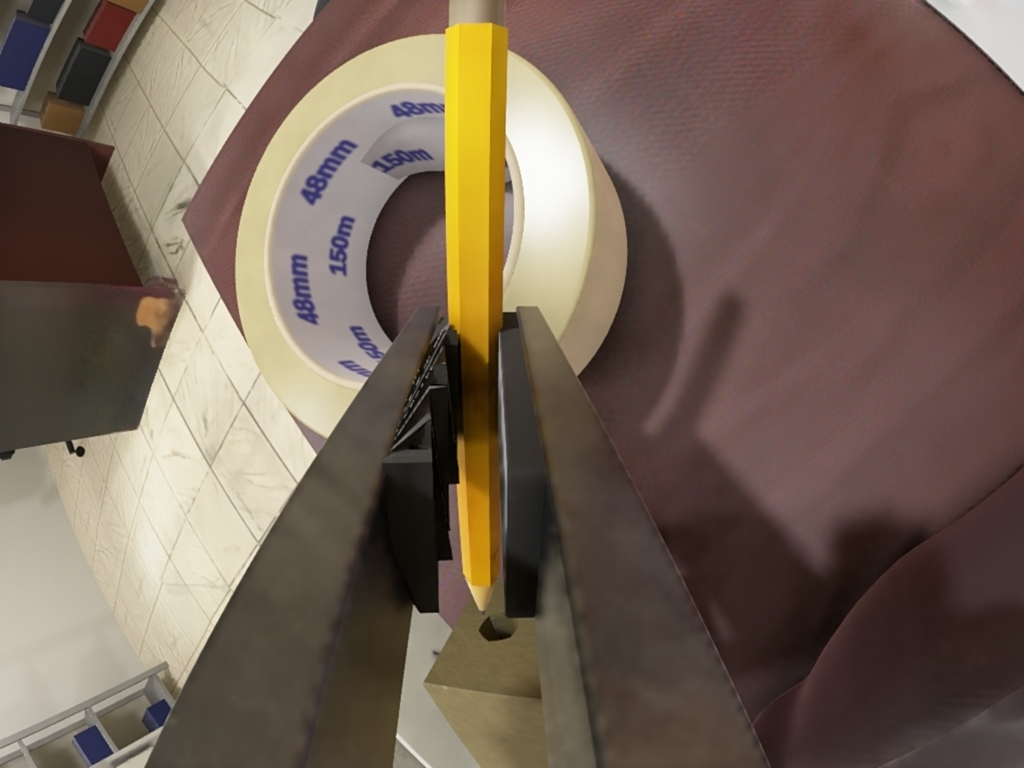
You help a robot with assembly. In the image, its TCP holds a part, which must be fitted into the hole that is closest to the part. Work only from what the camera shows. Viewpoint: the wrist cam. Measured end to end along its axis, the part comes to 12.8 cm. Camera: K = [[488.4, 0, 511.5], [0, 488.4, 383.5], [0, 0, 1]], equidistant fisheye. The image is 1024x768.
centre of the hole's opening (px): (499,626)
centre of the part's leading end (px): (483,614)
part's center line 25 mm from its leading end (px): (480,550)
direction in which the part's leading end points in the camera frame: [-0.02, 0.86, 0.51]
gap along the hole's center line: 5.6 mm
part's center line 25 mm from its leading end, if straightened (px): (449,536)
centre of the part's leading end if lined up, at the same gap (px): (492,611)
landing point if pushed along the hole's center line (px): (489,628)
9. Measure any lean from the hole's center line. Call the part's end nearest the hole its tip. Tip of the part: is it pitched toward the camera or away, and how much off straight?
Away, 17°
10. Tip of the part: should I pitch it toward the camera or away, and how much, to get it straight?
Toward, 17°
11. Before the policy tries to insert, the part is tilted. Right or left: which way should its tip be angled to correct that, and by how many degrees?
Right, 11 degrees
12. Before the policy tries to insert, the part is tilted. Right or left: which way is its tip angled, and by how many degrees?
Left, 11 degrees
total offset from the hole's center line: 2.5 mm
